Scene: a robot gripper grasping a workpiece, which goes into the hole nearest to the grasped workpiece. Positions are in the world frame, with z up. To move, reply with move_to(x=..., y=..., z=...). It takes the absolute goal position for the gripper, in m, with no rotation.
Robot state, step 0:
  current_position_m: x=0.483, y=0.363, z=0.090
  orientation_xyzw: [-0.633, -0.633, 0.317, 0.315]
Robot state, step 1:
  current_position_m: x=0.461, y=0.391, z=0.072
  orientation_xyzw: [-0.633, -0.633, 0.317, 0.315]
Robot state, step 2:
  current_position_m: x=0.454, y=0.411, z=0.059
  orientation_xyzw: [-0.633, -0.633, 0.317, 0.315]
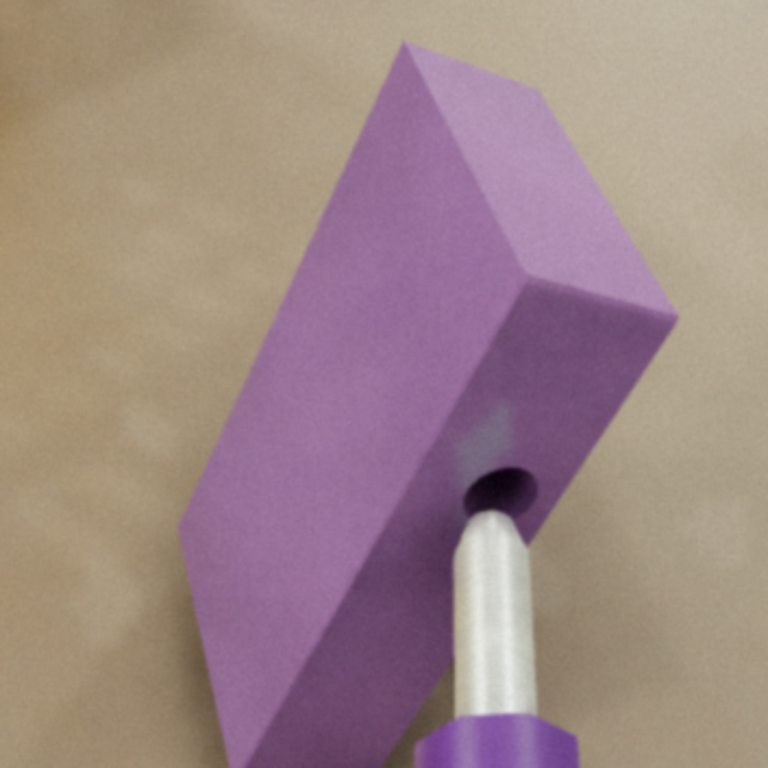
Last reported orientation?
[-0.633, -0.633, 0.317, 0.315]

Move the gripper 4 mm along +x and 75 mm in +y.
move_to(x=0.458, y=0.486, z=0.059)

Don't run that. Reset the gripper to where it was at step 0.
move_to(x=0.483, y=0.363, z=0.090)
